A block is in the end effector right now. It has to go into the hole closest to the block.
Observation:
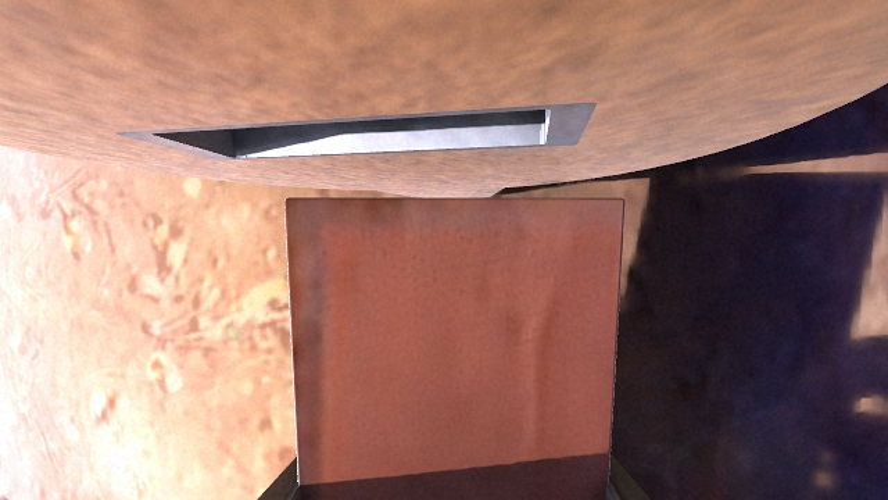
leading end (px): x=453, y=197
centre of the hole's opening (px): x=355, y=139
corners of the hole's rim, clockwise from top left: x=149, y=133, x=551, y=109, x=545, y=144, x=233, y=158
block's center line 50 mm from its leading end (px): x=452, y=428
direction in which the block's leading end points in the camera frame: [0.00, -0.99, -0.13]
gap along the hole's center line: 8 mm
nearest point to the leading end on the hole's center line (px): x=355, y=188
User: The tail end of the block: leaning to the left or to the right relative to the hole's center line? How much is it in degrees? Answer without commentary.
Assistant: right, 0.9°
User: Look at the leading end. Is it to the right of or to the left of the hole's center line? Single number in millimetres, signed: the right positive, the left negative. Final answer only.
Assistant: 18
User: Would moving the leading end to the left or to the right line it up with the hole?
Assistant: left
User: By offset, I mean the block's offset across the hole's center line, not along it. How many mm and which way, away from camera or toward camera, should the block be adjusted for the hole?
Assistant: 12 mm toward the camera.
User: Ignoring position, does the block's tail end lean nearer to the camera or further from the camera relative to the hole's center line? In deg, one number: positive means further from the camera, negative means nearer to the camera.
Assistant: 6.3
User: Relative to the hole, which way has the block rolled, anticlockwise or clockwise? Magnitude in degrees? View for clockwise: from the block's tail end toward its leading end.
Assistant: clockwise, 11.5°
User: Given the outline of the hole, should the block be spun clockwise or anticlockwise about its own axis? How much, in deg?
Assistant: anticlockwise, 11.5°
